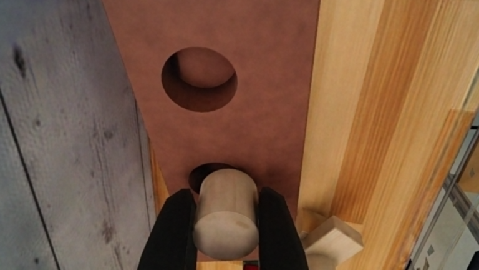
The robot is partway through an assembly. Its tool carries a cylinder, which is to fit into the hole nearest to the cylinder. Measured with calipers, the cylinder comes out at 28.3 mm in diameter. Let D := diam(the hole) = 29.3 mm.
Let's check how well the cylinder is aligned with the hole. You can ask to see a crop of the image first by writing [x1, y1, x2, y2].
[150, 120, 300, 270]
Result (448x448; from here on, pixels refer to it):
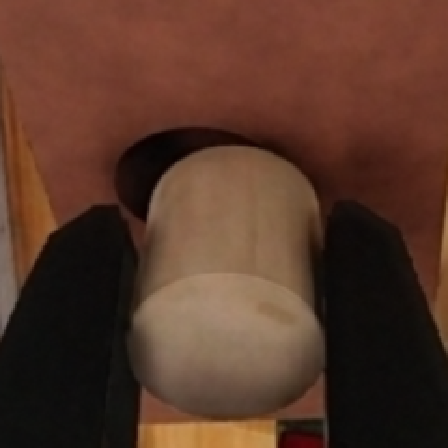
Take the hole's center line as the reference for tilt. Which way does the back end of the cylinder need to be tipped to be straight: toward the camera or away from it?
The back end needs to be tipped away from the camera.
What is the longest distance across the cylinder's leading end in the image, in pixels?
169 px
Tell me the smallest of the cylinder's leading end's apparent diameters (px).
133 px
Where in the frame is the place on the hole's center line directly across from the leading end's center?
(197, 212)
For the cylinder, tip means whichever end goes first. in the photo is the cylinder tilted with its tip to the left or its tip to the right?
right
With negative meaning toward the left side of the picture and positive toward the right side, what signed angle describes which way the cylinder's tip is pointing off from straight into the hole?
+2°
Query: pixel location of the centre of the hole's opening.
(198, 184)
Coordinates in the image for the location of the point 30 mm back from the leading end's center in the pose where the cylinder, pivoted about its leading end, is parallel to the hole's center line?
(230, 381)
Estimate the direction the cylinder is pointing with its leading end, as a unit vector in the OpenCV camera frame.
[0.01, -0.48, 0.88]
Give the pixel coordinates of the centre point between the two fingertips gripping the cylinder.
(229, 240)
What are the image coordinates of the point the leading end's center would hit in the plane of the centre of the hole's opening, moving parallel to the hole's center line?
(235, 185)
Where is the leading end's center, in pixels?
(235, 213)
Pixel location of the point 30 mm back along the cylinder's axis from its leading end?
(226, 351)
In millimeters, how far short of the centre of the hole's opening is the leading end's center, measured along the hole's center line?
5.9 mm
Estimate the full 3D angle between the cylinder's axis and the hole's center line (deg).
14°
